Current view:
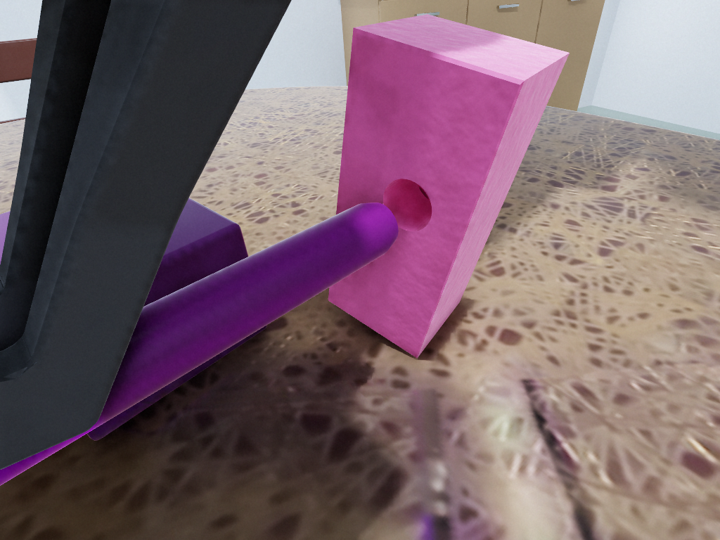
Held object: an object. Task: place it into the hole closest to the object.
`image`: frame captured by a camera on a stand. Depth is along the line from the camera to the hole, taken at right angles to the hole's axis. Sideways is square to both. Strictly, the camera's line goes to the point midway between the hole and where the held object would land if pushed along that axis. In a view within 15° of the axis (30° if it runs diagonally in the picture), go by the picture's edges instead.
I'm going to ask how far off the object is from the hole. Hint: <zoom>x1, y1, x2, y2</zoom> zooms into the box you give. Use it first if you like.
<zoom>140, 40, 490, 390</zoom>
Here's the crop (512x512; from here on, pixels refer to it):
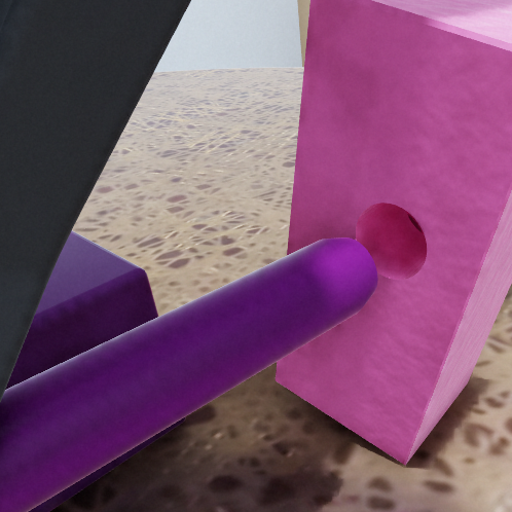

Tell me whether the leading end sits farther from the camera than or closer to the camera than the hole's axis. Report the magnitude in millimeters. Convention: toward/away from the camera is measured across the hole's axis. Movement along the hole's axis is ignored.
farther, 0.2 mm

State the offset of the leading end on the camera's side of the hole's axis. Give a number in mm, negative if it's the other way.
-0.2

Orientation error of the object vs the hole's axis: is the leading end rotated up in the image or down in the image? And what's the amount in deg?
down, 8°

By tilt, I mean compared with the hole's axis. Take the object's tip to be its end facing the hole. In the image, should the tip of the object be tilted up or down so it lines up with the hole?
up

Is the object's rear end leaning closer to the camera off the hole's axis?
no

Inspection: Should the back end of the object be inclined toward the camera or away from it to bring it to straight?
The back end should be inclined 7° toward the camera.

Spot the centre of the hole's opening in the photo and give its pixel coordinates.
x=390, y=242

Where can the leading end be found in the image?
x=353, y=268

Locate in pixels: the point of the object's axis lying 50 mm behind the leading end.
x=62, y=424

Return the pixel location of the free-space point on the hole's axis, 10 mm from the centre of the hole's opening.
x=359, y=266

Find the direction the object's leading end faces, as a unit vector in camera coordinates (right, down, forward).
[0.72, -0.43, 0.54]

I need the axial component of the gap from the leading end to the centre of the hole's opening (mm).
11.4 mm

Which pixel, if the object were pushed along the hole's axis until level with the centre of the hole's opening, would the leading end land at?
x=388, y=241
